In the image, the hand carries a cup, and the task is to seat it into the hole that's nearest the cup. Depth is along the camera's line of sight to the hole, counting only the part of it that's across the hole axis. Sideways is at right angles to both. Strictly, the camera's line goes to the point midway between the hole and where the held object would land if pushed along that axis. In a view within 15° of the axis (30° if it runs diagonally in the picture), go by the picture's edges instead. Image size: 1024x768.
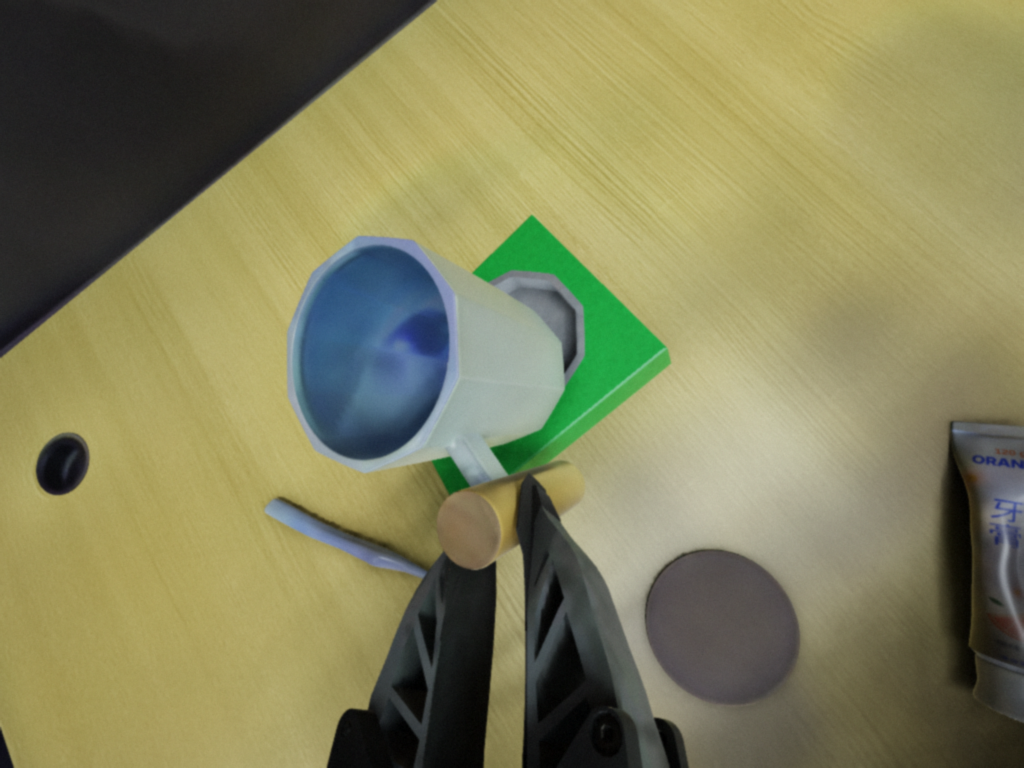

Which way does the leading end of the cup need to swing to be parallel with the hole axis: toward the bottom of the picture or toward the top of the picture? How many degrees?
down, 9 deg
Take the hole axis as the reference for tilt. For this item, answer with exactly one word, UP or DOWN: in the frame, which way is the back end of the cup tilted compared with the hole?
DOWN
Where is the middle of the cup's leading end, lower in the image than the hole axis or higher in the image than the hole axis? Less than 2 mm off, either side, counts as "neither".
lower
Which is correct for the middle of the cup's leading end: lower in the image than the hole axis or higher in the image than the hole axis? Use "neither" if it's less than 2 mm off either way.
lower
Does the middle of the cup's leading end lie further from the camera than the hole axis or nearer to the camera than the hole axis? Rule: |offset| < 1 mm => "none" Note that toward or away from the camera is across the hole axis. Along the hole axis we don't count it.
nearer
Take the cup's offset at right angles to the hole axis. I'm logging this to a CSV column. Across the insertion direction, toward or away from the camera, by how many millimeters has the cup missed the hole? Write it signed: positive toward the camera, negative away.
11.7
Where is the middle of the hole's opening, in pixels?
(509, 341)
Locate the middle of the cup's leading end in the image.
(500, 373)
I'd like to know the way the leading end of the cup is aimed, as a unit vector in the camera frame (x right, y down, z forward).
[0.44, 0.05, 0.89]
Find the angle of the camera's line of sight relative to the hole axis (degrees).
32 deg
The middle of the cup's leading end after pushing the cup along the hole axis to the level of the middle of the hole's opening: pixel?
(506, 377)
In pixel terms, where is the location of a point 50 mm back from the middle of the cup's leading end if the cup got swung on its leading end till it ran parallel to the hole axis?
(452, 347)
